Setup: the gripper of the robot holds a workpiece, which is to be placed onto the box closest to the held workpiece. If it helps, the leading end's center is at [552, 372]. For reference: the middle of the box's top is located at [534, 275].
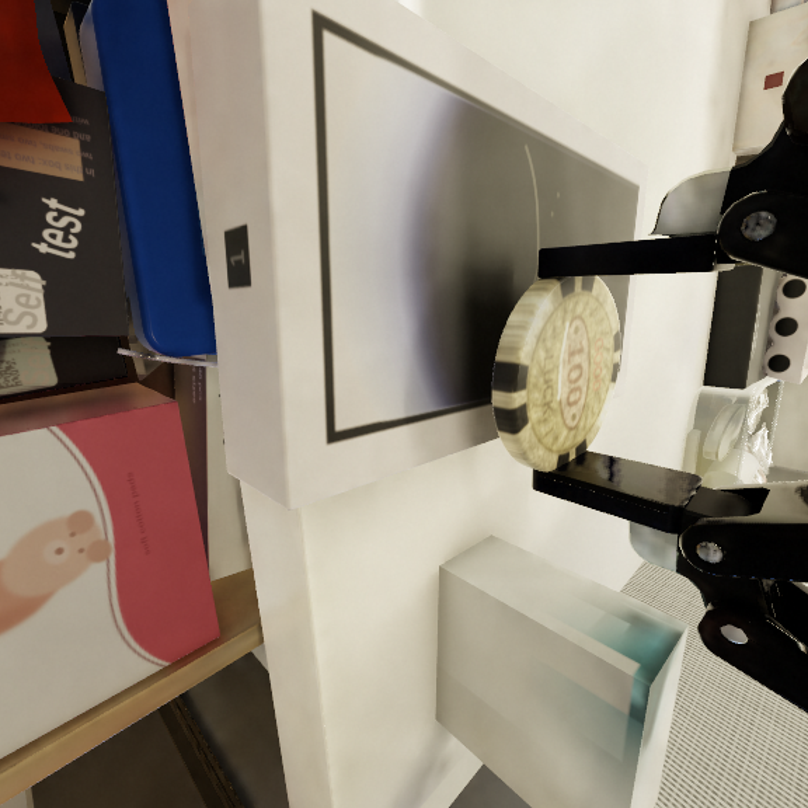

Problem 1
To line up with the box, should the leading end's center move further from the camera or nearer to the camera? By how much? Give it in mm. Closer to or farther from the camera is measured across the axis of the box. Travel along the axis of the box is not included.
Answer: further, 6.2 mm
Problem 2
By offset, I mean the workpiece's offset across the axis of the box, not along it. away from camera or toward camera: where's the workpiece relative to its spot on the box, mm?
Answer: toward camera, 6.2 mm
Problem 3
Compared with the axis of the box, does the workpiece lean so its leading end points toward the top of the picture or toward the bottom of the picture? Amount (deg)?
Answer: up, 1°
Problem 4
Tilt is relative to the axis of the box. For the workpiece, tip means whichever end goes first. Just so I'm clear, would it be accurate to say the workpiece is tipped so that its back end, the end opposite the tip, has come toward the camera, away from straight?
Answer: Yes
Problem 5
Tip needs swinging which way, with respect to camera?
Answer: Toward the camera.
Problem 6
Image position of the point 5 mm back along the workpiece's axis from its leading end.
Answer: [569, 374]
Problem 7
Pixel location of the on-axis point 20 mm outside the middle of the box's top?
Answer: [602, 271]
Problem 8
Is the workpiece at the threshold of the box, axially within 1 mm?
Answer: no
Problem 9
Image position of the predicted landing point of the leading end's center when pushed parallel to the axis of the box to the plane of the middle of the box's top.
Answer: [517, 368]
